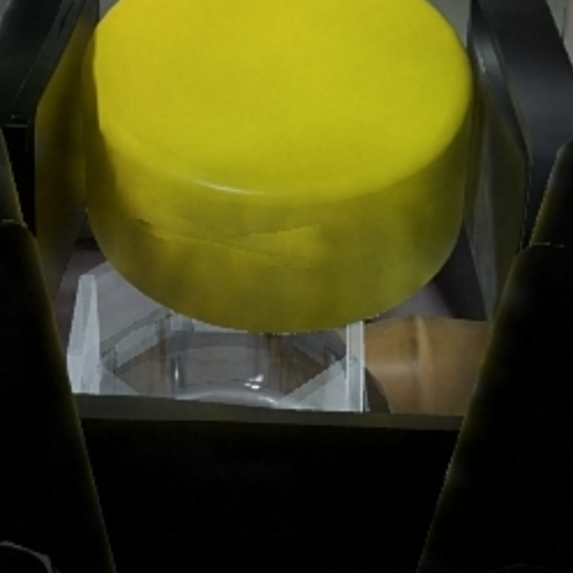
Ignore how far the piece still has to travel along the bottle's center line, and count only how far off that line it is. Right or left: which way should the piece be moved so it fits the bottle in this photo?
left

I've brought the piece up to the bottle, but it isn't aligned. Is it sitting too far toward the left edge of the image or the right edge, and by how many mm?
The right edge, 5 mm

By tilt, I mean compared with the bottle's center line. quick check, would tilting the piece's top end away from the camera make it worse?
no

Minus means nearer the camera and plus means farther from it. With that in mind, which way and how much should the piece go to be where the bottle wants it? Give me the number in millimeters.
-3 mm
